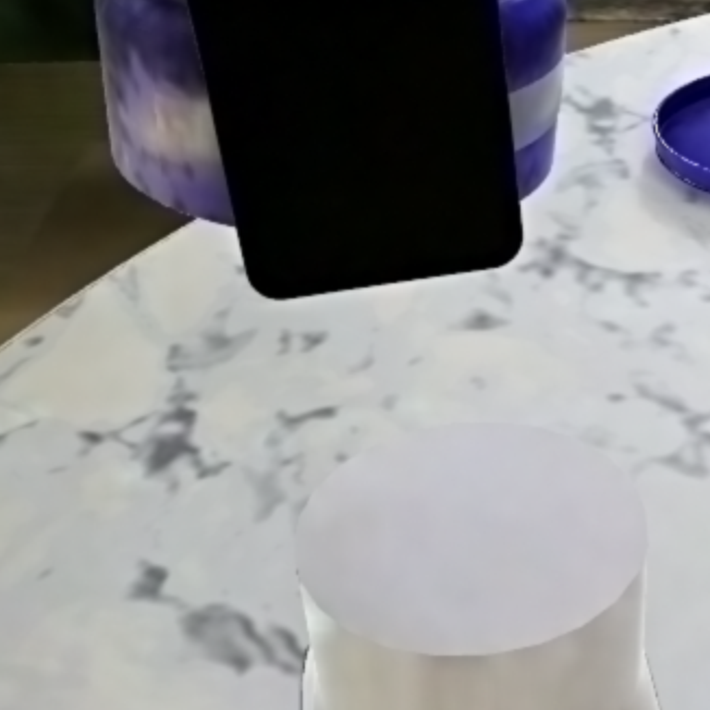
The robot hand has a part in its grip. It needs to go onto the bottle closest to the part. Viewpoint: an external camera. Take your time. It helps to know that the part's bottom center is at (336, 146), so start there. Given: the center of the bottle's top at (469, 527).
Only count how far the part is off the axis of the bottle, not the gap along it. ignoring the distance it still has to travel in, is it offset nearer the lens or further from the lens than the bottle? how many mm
further from the lens, 12.6 mm
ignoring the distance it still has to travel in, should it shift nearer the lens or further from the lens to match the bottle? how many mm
nearer the lens, 12.6 mm
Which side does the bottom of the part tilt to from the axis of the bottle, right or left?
Left
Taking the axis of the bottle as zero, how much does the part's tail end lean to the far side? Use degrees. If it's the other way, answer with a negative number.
4
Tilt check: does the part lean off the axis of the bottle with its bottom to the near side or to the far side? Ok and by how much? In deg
4 deg to the near side
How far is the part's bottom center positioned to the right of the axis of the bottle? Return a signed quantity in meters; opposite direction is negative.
-0.0085
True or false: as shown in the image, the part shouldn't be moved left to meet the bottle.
True
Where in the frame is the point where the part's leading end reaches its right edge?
(554, 148)
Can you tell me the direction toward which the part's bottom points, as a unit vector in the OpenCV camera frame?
[-0.05, 0.79, 0.62]
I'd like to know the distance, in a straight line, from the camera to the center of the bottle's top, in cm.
14.7 cm
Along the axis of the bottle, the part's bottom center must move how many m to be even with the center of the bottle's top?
0.0364 m
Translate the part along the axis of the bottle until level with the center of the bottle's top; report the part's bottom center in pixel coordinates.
(379, 459)
